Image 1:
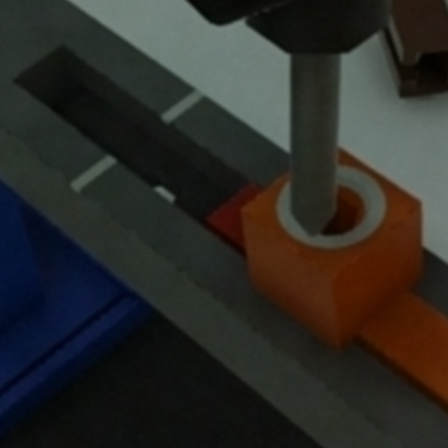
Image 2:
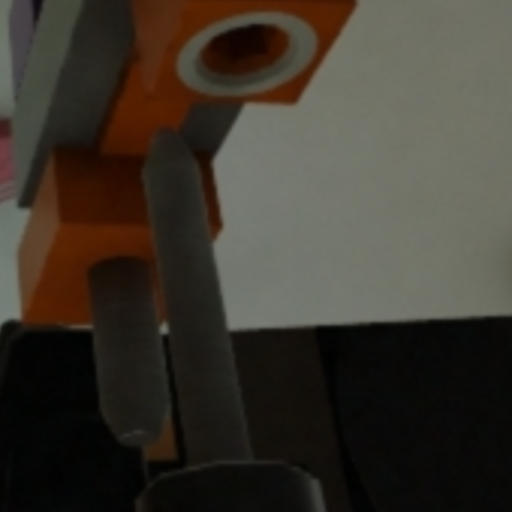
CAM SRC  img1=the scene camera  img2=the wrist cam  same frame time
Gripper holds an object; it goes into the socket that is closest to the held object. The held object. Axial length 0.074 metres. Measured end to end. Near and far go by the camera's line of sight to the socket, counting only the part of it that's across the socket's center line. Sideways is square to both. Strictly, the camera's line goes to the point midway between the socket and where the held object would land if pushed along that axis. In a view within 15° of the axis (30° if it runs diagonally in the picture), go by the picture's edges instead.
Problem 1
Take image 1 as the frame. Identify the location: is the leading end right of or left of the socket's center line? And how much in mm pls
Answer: Left, 2.7 mm
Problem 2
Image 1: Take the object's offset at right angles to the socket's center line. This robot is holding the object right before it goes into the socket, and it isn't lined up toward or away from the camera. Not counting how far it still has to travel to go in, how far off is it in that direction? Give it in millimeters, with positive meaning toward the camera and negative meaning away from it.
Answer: +9.7 mm
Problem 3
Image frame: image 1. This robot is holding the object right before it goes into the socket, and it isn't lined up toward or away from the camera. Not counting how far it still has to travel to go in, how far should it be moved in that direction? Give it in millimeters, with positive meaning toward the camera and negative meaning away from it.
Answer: -9.7 mm
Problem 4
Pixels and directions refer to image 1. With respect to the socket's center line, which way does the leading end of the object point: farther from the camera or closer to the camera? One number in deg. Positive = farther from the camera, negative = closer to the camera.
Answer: 1
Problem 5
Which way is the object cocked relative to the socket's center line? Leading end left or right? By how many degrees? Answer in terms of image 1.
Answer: Left, 4°
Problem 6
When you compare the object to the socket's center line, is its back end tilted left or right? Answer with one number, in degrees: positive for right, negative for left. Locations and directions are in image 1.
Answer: 4
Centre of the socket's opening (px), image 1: (330, 205)
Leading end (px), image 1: (312, 231)
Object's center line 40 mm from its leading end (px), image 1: (316, 10)
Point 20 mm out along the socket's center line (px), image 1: (323, 105)
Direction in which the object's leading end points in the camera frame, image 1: [0.07, 0.67, 0.74]
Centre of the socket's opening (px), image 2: (245, 56)
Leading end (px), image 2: (163, 130)
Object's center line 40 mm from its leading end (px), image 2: (223, 480)
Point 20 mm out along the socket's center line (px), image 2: (276, 210)
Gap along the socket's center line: 6.5 mm
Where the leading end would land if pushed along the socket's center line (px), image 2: (156, 83)
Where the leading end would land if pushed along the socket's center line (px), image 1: (315, 261)
